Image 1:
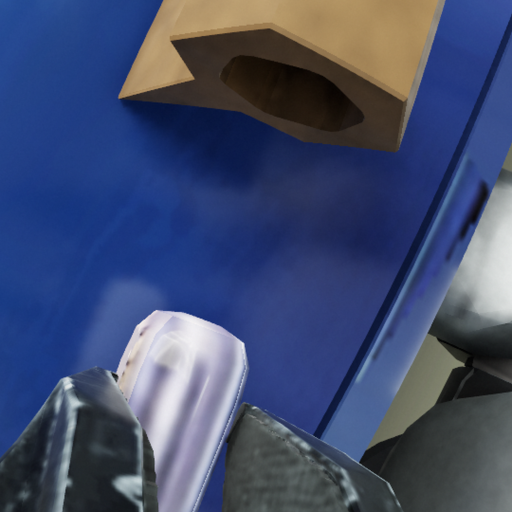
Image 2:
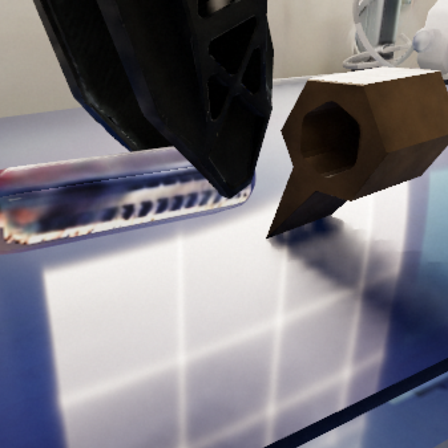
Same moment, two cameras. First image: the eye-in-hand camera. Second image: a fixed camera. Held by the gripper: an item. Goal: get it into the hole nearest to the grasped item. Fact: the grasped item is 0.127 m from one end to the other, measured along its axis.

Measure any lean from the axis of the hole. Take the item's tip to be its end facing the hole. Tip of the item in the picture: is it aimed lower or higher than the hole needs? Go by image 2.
lower
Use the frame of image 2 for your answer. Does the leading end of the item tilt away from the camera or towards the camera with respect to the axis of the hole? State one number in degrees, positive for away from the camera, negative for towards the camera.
1
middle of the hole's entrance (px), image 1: (290, 96)
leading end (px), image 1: (202, 320)
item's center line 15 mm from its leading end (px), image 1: (164, 420)
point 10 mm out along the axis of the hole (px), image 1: (265, 158)
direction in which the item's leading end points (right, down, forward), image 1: [0.35, -0.94, 0.03]
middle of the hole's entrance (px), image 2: (328, 140)
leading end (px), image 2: (241, 173)
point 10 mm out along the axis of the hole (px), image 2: (304, 146)
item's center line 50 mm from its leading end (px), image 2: (52, 205)
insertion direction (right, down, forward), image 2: [0.82, -0.27, 0.50]
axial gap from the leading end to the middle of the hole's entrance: 33.7 mm
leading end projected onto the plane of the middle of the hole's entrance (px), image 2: (329, 149)
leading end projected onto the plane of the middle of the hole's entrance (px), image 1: (287, 101)
